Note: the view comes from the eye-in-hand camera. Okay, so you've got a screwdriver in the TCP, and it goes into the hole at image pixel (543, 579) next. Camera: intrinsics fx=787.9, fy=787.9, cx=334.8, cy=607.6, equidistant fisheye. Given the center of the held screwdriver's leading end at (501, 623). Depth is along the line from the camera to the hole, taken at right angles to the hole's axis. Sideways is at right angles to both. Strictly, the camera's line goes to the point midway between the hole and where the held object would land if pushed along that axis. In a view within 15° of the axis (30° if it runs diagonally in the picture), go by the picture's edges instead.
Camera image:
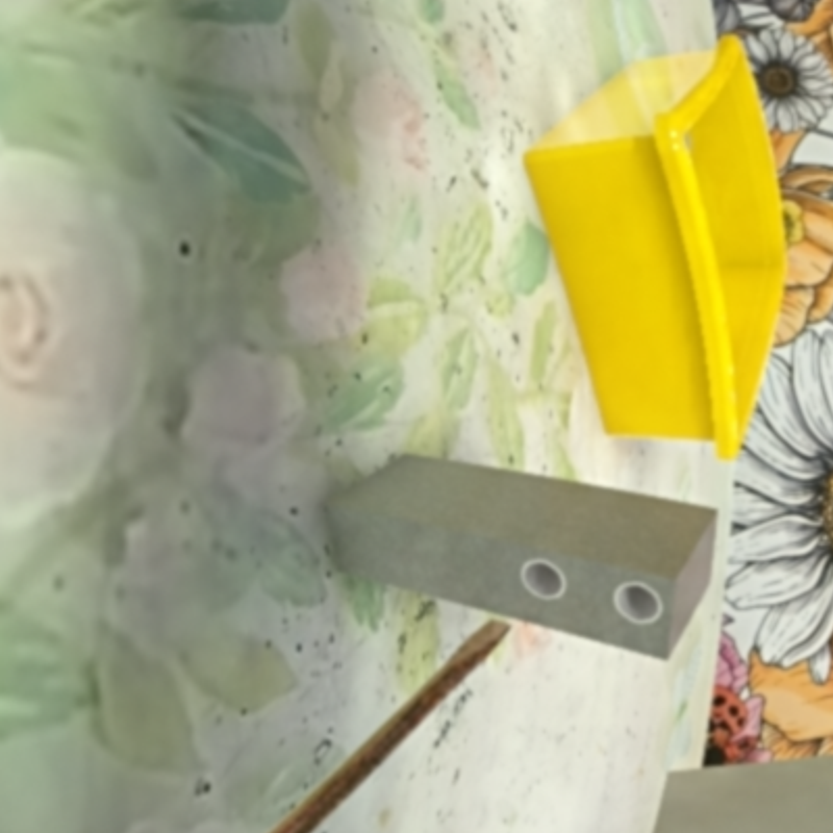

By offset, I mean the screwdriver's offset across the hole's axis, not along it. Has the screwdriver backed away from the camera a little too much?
No
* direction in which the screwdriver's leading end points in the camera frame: [0.62, -0.48, 0.62]
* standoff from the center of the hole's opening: 32.8 mm
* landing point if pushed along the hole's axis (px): (562, 557)
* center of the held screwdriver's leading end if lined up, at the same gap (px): (481, 645)
